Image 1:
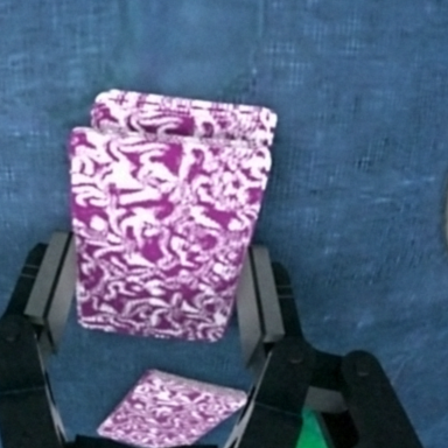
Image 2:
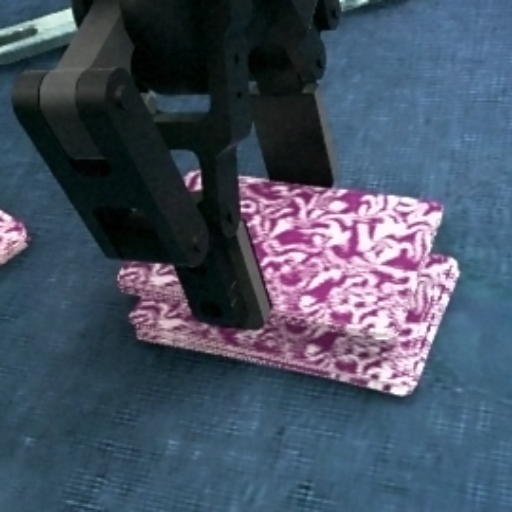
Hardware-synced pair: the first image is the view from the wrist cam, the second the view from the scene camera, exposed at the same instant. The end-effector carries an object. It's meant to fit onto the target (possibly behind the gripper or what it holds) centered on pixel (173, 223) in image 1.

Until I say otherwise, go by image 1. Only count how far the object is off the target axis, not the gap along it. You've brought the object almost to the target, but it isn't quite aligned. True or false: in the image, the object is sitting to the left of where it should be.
True

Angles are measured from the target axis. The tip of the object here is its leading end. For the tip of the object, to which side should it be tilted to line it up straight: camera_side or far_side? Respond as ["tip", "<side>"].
["tip", "far_side"]

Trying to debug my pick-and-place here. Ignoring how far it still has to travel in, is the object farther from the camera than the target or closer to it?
Farther

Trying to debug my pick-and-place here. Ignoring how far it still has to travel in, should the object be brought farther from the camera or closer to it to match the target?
Closer

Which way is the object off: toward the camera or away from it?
Away from the camera, 4.1 mm.
